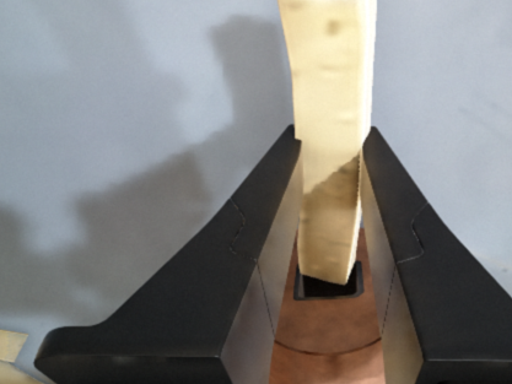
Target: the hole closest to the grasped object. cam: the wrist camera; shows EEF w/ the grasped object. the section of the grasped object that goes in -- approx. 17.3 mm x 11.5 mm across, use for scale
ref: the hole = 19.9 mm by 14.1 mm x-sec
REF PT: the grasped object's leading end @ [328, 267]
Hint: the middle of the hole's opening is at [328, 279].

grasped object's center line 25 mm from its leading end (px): [327, 220]
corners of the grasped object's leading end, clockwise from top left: [311, 248], [355, 260], [345, 288], [299, 275]
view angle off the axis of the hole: 41 degrees
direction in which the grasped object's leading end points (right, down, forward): [-0.03, 0.71, 0.70]
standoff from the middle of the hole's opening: 0.5 cm
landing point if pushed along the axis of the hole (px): [328, 278]
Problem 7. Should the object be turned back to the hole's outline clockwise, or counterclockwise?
counterclockwise
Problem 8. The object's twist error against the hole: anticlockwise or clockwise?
The twist error is clockwise.
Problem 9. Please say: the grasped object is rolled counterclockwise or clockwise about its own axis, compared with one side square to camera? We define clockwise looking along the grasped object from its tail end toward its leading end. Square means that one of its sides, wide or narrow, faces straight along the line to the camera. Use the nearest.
clockwise
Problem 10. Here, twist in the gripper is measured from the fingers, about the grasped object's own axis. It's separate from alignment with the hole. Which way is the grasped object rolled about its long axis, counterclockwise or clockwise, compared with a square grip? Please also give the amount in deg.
17 degrees clockwise
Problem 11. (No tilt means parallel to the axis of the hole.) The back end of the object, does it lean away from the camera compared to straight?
No
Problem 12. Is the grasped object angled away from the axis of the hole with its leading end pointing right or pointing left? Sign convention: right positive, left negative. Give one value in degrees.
-1
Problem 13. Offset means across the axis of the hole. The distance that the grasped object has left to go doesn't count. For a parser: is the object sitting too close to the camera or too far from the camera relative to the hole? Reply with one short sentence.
It is too far from the camera.
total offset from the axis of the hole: 0.1 cm
